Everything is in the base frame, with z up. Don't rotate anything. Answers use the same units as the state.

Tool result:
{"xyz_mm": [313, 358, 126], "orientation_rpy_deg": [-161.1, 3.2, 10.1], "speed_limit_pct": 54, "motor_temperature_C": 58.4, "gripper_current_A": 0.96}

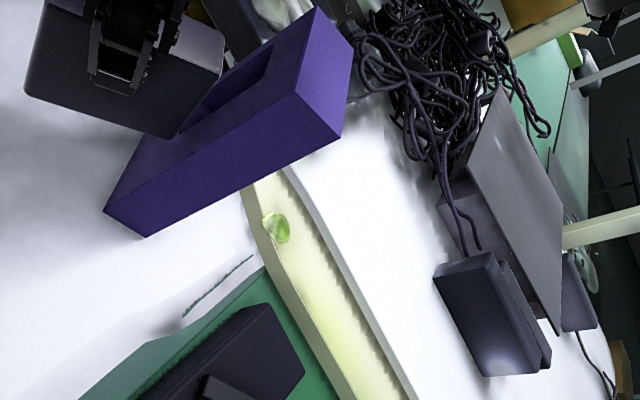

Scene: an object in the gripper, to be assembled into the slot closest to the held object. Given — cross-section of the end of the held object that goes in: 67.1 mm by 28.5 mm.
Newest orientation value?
[-161.1, 3.2, 10.1]
